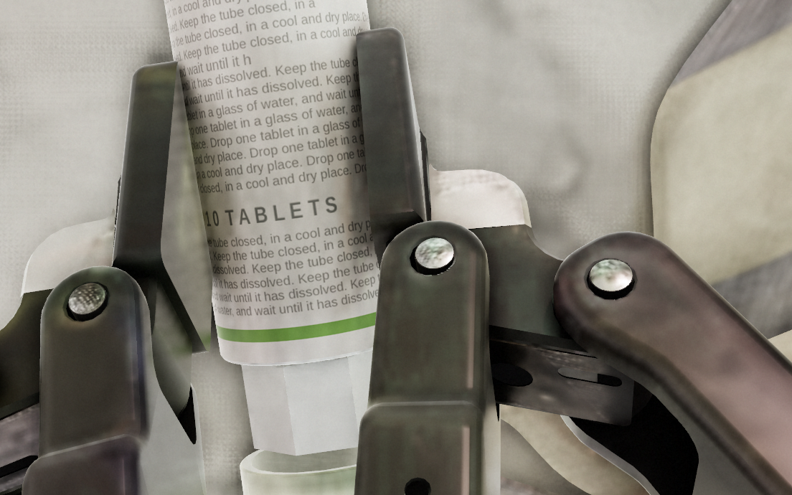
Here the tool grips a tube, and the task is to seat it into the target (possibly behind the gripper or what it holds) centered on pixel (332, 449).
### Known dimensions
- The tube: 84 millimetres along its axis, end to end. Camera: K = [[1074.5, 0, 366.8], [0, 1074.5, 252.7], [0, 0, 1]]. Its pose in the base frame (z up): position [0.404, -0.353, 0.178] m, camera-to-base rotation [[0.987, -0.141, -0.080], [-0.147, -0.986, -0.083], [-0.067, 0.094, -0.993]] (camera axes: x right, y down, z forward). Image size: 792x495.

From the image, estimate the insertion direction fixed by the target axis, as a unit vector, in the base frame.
[0.00, -1.00, 0.03]

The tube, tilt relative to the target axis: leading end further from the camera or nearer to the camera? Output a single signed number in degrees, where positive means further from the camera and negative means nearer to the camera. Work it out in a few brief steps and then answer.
If it were straight, the tube would be seen about 78° from end-on
It's seen about 74° from end-on
Its back end leans 78 - 74 = 4° nearer to the camera, so its leading end points further from the camera
=> 4

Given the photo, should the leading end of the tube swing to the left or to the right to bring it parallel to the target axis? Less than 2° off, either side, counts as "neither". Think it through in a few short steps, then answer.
Leading end at (328, 429)
50 mm back along its center line: (280, 99)
If it were straight, that would be at (279, 101)
The difference has a component of 1.0 px to the right
At about 6.8 px/mm, that's 1.0 / 6.8 = 0.1 mm
Its back end leans asin(0.1 / 50) = 0° that way
=> neither

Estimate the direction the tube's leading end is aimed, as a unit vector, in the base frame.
[-0.01, -1.00, -0.04]

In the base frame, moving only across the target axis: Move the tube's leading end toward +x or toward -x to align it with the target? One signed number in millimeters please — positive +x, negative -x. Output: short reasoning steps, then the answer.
Move to the right ≈ 0.1 mm, along [0.99, 0.00, -0.14]
Move further from the camera ≈ 2.4 mm, along [-0.14, -0.03, -0.99]
x: 0.1 × 0.99 + 2.4 × -0.14 = -0.2 mm
=> -0.2

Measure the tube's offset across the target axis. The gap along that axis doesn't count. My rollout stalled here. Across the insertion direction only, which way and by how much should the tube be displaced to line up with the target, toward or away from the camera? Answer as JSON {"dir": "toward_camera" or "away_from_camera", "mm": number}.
{"dir": "away_from_camera", "mm": 2.4}

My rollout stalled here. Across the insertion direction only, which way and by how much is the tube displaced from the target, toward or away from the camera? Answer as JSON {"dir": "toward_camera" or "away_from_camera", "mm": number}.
{"dir": "toward_camera", "mm": 2.4}

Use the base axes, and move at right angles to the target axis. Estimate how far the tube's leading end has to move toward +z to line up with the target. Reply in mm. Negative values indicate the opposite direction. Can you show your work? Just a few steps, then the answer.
Move to the right ≈ 0.1 mm, along [0.99, 0.00, -0.14]
Move further from the camera ≈ 2.4 mm, along [-0.14, -0.03, -0.99]
z: 0.1 × -0.14 + 2.4 × -0.99 = -2.4 mm
=> -2.4

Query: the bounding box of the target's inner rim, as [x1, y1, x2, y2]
[250, 428, 413, 472]

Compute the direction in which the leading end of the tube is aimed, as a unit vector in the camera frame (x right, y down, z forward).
[0.14, 0.98, 0.13]

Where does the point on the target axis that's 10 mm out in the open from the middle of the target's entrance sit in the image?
(322, 385)
